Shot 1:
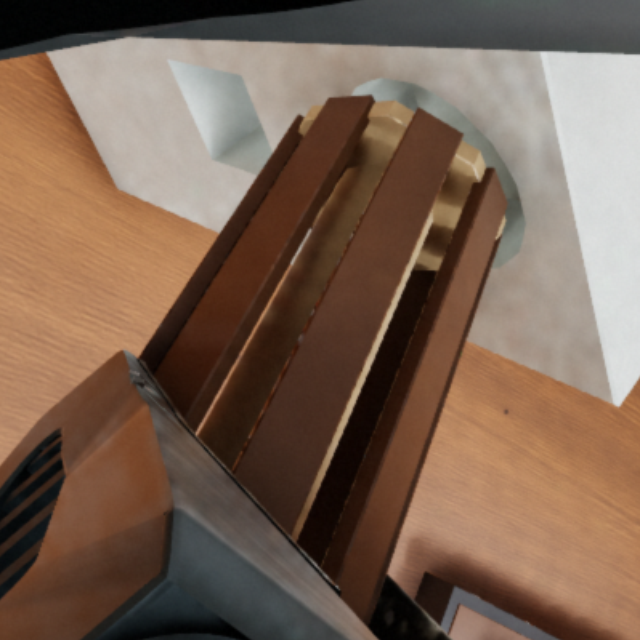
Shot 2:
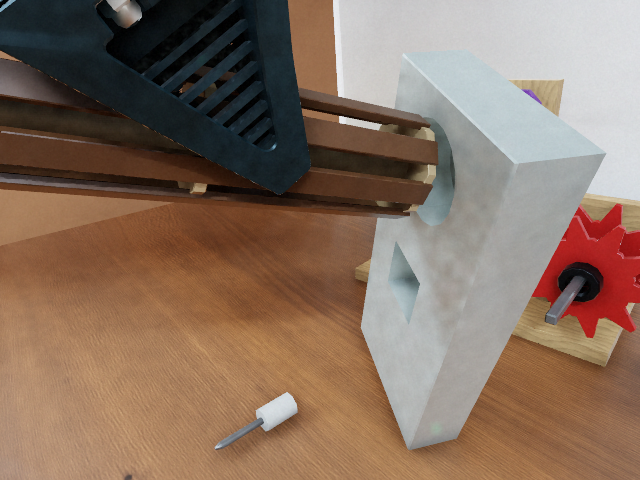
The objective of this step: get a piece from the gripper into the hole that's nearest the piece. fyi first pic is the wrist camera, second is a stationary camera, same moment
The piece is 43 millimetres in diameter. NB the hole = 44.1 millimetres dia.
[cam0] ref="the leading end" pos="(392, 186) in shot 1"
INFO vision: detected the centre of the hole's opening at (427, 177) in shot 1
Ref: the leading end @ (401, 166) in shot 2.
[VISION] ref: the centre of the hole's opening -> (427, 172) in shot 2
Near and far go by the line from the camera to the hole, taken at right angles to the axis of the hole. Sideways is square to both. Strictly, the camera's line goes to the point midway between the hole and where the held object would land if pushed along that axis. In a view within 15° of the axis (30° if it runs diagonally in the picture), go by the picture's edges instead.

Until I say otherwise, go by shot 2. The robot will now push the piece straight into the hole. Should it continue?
Not yet. Tilt the piece's tail end 11° toward the bottom of the picture and 17° away from the viewer, pivoting on its leading end. Shift the piece 3.6 mm toward the bottom of the picture and 3.6 mm toward the viewer. Then guide it straight in.

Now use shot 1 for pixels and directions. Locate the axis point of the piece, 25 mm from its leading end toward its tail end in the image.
(340, 292)

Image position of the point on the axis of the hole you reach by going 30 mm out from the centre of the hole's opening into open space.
(321, 274)

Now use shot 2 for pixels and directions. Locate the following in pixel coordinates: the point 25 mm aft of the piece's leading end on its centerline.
(351, 159)

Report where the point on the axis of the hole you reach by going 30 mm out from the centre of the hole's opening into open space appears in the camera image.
(358, 180)

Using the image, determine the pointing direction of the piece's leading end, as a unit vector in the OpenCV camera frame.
[0.87, 0.04, 0.49]

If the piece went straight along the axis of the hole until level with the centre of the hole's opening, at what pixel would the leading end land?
(422, 164)

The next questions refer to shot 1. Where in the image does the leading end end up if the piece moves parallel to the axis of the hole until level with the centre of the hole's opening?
(424, 157)
